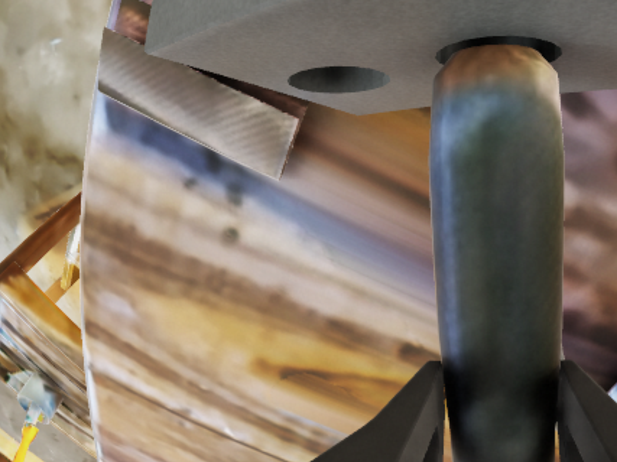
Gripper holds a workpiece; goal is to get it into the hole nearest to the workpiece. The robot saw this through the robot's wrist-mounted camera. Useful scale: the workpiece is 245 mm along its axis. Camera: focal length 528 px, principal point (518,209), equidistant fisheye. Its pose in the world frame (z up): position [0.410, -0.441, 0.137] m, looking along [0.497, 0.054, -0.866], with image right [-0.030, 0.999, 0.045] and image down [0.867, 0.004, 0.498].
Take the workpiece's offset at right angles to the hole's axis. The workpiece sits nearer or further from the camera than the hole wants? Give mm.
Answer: Nearer, 3 mm.
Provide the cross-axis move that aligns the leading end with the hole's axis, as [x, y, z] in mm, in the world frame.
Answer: [1.7, 0.8, -2.7]
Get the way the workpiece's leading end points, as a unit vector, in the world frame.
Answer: [-0.88, -0.02, -0.48]
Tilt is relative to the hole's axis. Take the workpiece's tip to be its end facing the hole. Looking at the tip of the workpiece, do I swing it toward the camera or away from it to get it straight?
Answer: Away
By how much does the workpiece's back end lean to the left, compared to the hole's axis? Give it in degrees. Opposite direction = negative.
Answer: 0
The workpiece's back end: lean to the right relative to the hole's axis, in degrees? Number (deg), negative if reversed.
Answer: 0
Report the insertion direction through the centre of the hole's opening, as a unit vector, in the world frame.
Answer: [-0.85, -0.01, -0.53]
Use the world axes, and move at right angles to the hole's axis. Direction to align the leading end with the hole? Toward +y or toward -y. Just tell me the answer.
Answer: +y
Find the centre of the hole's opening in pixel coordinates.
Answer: (497,55)
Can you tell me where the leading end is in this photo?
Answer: (494,55)
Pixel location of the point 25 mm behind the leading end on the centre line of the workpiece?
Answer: (496,172)
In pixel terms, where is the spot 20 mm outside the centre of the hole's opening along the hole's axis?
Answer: (498,145)
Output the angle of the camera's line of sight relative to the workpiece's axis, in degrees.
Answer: 74
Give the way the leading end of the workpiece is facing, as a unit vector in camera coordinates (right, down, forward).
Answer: [-0.02, -1.00, -0.02]
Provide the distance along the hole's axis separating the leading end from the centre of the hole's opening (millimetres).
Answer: 1
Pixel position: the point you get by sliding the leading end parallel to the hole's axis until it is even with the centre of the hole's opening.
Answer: (494,50)
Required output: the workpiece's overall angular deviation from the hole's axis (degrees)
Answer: 3
